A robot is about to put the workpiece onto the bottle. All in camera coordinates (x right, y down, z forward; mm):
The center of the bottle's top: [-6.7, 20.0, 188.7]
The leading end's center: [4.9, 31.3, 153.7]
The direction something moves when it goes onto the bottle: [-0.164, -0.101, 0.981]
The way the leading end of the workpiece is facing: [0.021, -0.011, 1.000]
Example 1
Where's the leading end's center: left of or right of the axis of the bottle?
right

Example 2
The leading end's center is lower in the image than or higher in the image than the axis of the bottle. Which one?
lower

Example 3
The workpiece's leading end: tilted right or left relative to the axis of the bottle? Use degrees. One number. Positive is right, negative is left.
10.6

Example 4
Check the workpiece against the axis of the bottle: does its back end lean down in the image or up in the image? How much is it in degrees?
up, 5.3°
